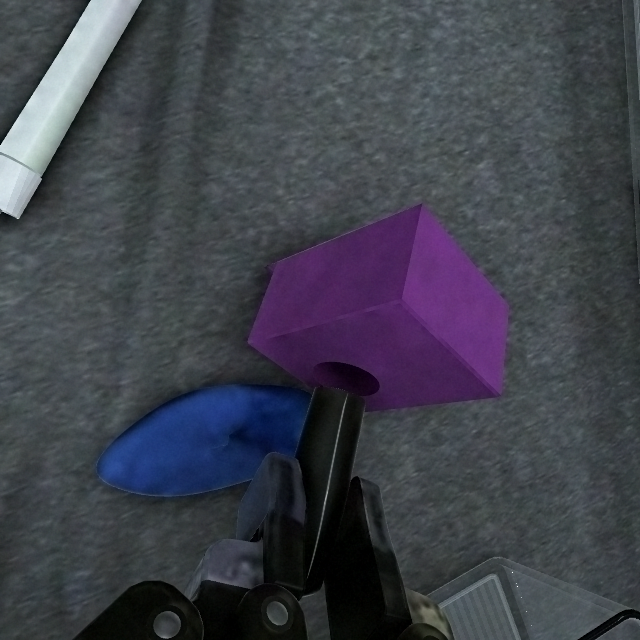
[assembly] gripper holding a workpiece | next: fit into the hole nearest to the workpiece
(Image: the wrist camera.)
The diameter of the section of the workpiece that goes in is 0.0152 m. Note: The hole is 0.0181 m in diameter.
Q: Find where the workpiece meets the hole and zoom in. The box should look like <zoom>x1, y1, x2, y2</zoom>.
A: <zoom>270, 320, 550, 600</zoom>
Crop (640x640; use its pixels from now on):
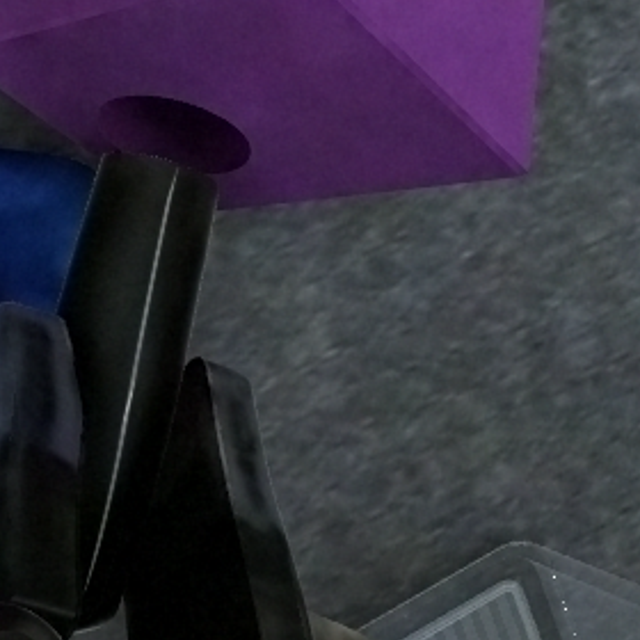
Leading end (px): (161, 170)
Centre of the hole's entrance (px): (172, 136)
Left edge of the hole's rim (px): (95, 116)
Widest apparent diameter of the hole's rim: 160 px
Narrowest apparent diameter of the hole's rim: 69 px
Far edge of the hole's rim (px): (164, 168)
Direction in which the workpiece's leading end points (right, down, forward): [0.25, -0.91, 0.31]
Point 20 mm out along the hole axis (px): (129, 303)
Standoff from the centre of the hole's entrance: 2 mm
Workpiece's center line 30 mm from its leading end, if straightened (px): (95, 426)
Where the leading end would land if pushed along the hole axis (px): (164, 159)
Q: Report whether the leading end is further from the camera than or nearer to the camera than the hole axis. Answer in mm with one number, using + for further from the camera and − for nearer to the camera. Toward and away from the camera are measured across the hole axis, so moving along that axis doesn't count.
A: +6
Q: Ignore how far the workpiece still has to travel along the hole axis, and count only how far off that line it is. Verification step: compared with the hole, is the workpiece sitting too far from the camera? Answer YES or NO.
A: YES
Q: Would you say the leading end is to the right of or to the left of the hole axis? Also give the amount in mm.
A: 0 mm
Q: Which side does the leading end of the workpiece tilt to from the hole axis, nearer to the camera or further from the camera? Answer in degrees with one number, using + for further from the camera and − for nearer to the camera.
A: -12.6
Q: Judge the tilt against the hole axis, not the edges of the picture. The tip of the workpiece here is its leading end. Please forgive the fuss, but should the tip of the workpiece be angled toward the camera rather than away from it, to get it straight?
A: No
